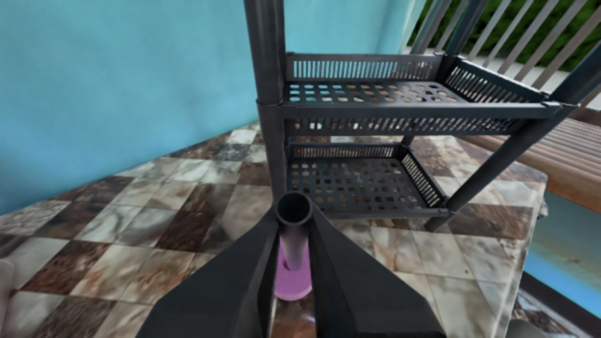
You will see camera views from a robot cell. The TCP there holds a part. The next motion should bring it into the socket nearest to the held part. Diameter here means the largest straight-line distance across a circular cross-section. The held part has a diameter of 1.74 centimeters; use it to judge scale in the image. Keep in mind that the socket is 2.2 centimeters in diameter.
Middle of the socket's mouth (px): [291, 260]
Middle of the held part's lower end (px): [294, 262]
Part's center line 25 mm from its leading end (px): [294, 257]
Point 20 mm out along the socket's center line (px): [290, 254]
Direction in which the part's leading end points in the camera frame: [-0.02, 0.59, 0.81]
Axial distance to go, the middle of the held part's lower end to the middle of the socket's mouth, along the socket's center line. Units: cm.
Can't tell exactly at this size: about 1.3 to 4 cm. A closer look would help.
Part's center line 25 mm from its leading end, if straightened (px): [294, 252]
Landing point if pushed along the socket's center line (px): [295, 271]
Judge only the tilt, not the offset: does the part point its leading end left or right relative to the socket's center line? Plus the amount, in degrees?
0°
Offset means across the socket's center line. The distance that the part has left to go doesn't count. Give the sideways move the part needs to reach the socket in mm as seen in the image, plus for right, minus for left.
-5 mm
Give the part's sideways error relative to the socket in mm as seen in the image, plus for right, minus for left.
+5 mm
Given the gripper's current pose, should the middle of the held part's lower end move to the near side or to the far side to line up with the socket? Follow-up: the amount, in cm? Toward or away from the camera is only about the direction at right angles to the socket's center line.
1.3 cm to the far side
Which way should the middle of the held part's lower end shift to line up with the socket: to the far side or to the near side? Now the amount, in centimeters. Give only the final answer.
1.3 cm to the far side
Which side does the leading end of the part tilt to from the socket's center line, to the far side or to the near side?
Far side
